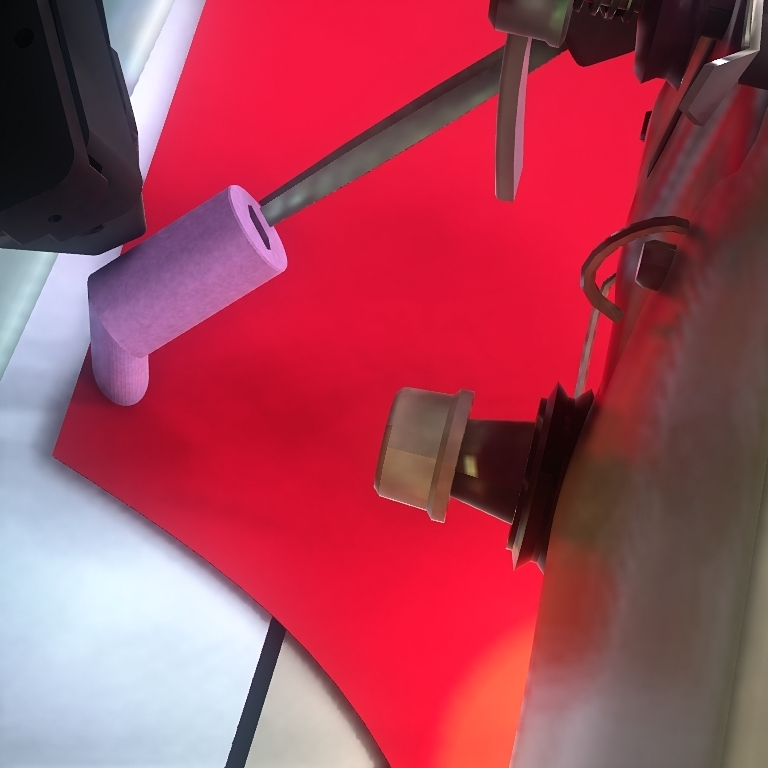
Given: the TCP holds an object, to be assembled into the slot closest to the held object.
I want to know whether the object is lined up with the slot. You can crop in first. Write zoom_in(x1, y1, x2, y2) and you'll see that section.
zoom_in(190, 70, 400, 280)
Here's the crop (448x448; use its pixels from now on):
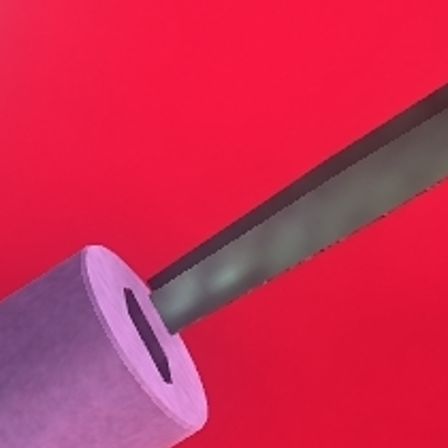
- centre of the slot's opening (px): [147, 335]
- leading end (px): [156, 309]
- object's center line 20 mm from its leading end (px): [314, 213]
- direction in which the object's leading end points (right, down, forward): [-0.85, 0.51, 0.12]
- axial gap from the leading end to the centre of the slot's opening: 2 mm
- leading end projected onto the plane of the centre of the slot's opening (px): [142, 319]
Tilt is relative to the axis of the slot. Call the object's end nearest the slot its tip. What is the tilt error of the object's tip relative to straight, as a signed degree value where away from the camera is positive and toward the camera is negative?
-8°
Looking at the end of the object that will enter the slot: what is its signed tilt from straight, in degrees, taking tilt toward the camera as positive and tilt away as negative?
8°
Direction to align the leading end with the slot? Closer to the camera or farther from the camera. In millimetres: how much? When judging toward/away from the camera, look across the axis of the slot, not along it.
2 mm closer
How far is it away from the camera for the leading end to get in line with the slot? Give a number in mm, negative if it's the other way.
-2
